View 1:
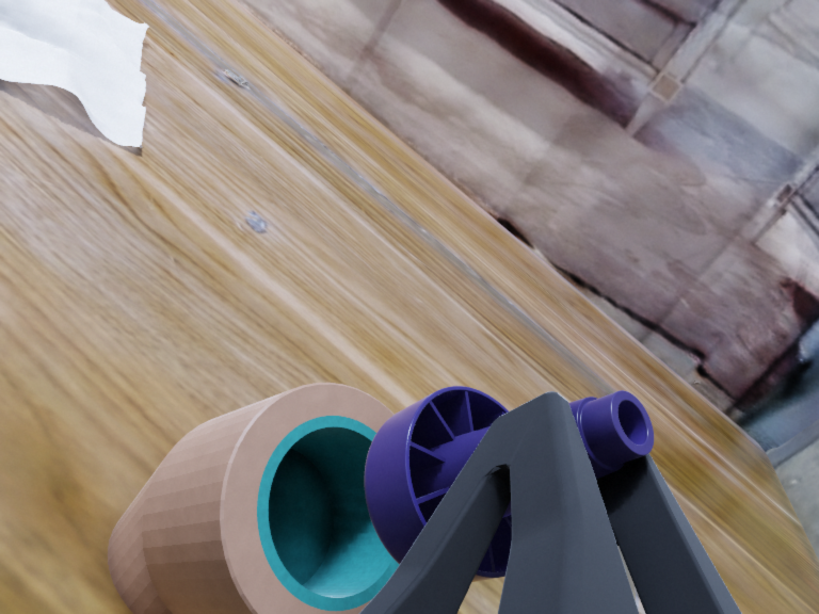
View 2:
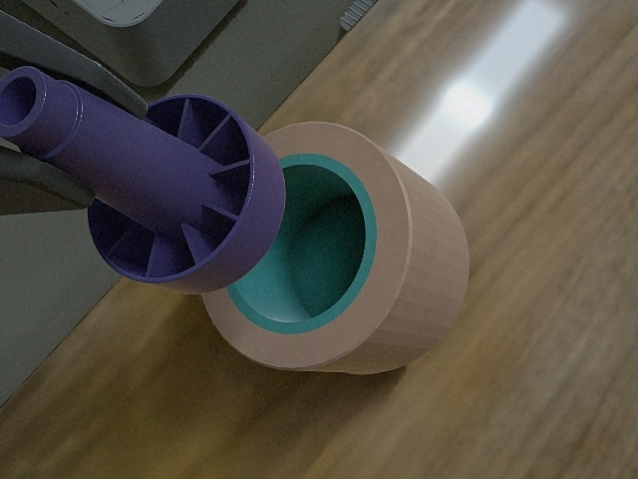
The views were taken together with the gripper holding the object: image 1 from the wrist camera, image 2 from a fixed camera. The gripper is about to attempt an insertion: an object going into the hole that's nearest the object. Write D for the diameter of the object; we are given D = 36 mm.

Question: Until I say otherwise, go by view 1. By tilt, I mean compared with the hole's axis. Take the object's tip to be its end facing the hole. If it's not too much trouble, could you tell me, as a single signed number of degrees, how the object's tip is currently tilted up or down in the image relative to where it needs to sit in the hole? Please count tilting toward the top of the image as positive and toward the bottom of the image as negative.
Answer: -7°
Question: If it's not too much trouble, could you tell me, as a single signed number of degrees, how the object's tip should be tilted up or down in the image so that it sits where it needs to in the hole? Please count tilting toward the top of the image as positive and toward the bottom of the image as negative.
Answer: +7°
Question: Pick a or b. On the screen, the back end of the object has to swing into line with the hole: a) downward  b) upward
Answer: a
